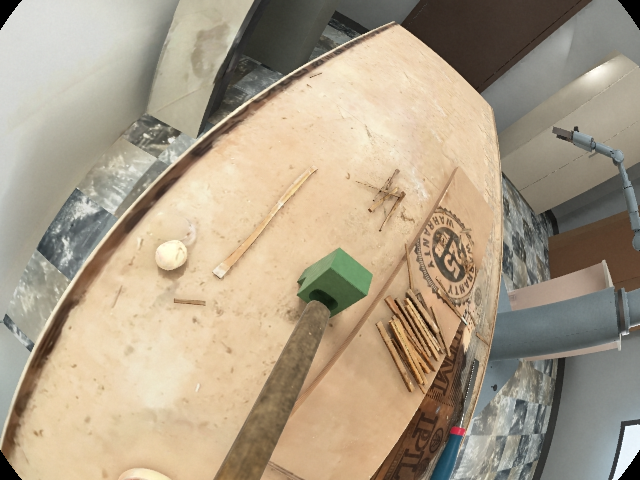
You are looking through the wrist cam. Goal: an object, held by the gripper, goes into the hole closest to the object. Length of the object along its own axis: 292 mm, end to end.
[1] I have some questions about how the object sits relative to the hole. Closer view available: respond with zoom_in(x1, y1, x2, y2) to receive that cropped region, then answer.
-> zoom_in(260, 270, 400, 410)
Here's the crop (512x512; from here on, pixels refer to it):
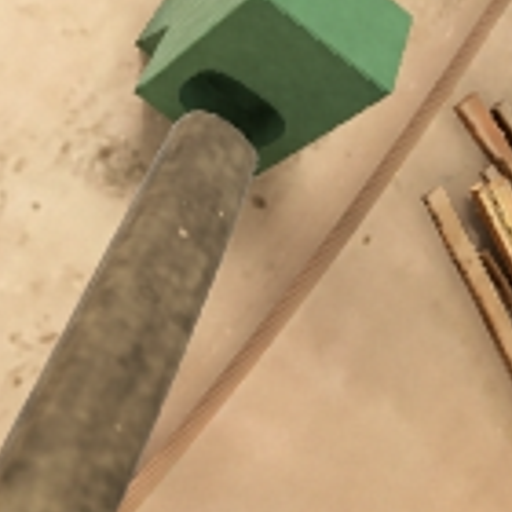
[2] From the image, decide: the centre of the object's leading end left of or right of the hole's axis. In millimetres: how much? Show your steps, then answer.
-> Leading end at [217, 138], hole at [231, 111]
Gap along the axis ≈ 10.2 mm
Pushed straight in, it lands at [230, 111]
Its miss has a component of 0.9 px left
Scale that way ≈ 3.63 px/mm
Offset = 0.9 / 3.63 = 0.2 mm
So: 0.2 mm left
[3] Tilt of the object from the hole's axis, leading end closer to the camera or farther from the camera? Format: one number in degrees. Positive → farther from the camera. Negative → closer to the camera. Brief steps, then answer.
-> If it were straight, the object would be seen about 53° from end-on
It's seen about 44° from end-on
Its tail end leans 53 - 44 = 9° closer to the camera, so its leading end points farther from the camera
So: 9
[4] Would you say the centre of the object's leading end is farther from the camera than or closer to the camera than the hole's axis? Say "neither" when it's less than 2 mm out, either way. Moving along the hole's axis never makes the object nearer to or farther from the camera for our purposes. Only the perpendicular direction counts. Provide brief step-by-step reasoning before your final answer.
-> Leading end at [217, 138], hole at [231, 111]
Gap along the axis ≈ 10.2 mm
Pushed straight in, it lands at [230, 111]
Its miss has a component of 0.7 px farther from the camera
Scale that way ≈ 2.24 px/mm
Offset = 0.7 / 2.24 = 0.3 mm
So: neither
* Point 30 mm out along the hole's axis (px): [193, 194]
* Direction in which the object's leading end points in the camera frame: [0.28, -0.44, 0.86]
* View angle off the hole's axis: 52 deg
